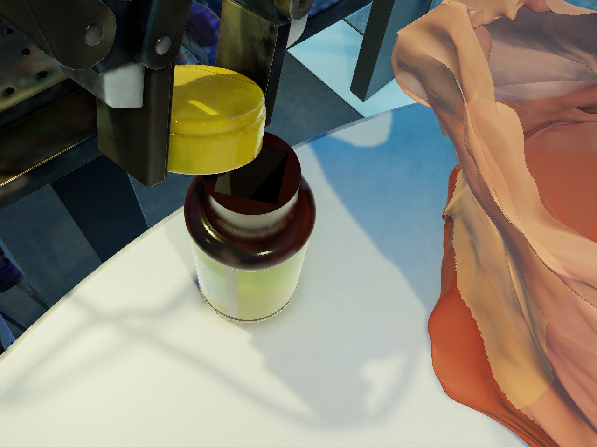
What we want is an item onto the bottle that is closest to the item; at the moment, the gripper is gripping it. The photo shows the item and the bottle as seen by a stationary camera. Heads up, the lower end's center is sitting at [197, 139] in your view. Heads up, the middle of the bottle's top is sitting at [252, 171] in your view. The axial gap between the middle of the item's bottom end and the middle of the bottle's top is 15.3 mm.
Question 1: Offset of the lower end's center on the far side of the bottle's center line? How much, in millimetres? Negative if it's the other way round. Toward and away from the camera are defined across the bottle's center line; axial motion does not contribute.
3
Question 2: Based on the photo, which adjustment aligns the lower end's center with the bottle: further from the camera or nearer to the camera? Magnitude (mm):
Nearer, 3 mm
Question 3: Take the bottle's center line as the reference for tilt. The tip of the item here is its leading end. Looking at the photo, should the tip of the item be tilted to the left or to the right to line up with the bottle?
To the right.
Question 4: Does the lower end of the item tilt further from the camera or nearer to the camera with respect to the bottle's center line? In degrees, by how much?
Nearer, 27°
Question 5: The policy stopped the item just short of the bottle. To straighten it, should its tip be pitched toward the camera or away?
Its tip should be pitched away from the camera.
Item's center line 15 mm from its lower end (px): [196, 93]
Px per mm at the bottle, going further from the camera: 2.6
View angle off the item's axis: 60°
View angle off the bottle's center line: 30°
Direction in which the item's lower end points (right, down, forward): [-0.10, 0.79, 0.61]
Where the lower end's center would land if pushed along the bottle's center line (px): [200, 164]
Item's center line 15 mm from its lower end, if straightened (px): [193, 109]
